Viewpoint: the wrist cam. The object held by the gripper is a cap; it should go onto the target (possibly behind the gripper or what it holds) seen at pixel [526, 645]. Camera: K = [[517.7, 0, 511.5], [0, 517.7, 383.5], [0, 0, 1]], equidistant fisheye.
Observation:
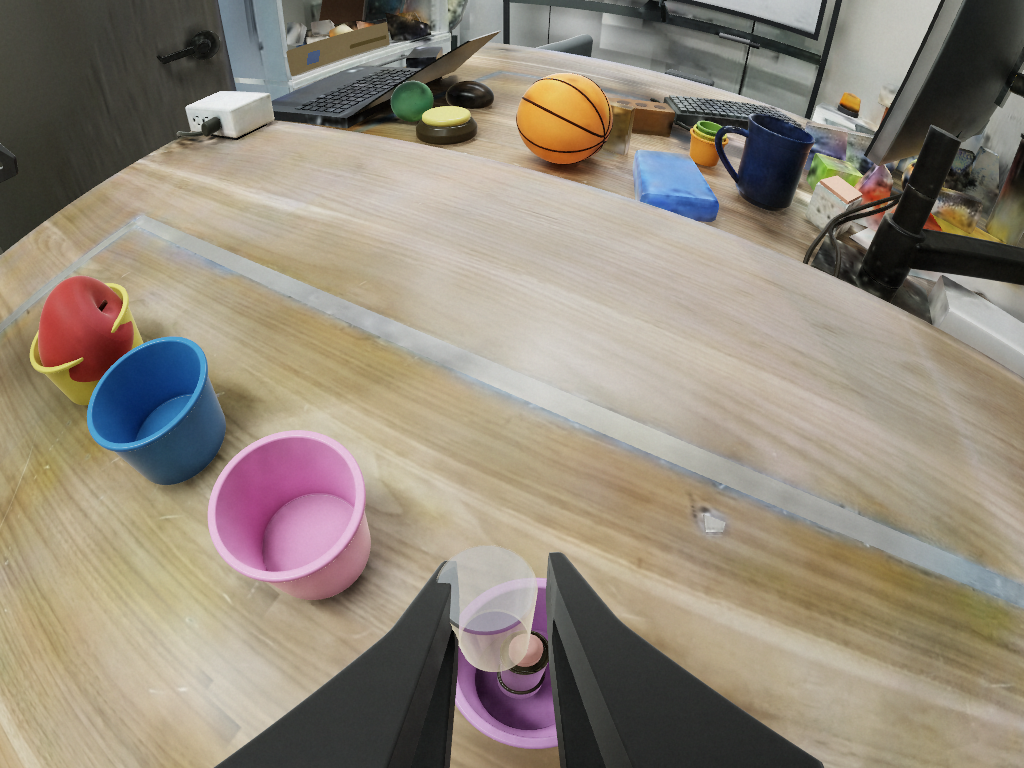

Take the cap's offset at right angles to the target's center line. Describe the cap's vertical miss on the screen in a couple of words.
Too far up
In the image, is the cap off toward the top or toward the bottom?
Top
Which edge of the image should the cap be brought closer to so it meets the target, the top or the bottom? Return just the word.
bottom
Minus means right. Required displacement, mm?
-9.5 mm
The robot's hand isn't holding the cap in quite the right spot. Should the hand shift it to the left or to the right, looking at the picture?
It should shift it to the right.
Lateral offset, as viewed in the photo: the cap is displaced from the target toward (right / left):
Left
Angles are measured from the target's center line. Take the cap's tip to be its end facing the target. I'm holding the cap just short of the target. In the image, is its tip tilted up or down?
Up
